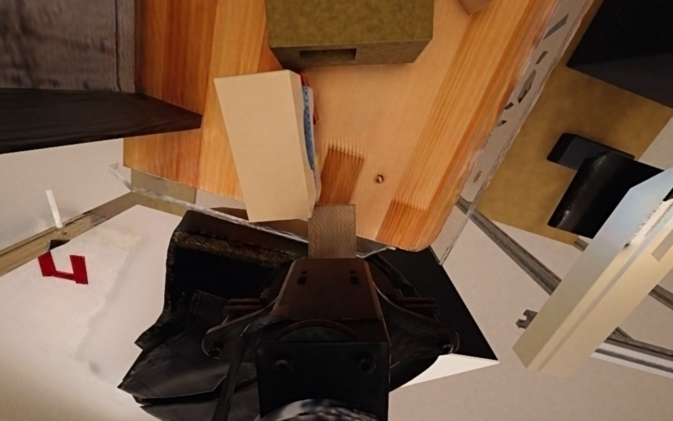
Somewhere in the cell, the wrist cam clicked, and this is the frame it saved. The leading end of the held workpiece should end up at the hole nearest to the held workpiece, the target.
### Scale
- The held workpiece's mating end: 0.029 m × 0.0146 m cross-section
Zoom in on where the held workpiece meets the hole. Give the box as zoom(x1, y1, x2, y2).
zoom(200, 0, 560, 360)
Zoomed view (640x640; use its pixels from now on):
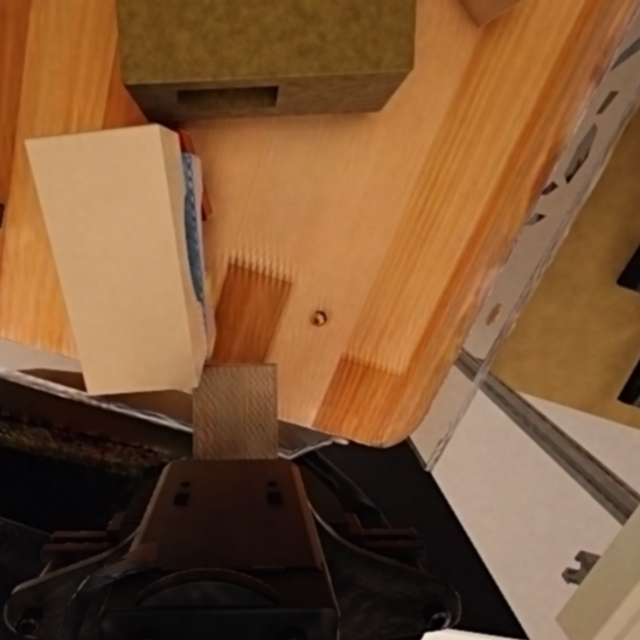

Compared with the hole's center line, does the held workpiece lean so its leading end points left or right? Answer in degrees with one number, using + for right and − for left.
1

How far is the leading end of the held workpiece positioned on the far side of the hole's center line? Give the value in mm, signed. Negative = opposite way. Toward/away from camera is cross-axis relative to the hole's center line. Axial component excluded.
6.6

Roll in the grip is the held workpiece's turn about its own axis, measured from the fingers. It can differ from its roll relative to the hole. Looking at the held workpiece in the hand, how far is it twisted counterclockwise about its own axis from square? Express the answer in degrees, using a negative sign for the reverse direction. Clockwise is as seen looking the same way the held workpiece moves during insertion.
0

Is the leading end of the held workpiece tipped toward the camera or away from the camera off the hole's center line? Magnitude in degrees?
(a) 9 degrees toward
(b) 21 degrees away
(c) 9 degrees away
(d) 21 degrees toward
c

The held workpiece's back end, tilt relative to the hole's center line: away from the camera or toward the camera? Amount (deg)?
Toward, 9 degrees

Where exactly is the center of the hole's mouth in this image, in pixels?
(225, 99)

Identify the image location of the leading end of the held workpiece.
(234, 364)

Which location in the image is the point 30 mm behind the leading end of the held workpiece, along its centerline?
(236, 448)

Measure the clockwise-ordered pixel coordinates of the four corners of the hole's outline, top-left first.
(169, 90), (278, 85), (275, 106), (178, 111)

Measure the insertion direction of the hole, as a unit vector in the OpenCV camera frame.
[-0.03, -0.98, -0.20]

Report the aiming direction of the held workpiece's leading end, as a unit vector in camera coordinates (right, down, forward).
[-0.02, -1.00, -0.04]

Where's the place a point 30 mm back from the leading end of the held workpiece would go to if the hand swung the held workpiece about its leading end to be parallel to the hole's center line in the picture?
(238, 444)

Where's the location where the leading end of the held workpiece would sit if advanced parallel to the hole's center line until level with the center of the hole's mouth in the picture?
(225, 107)
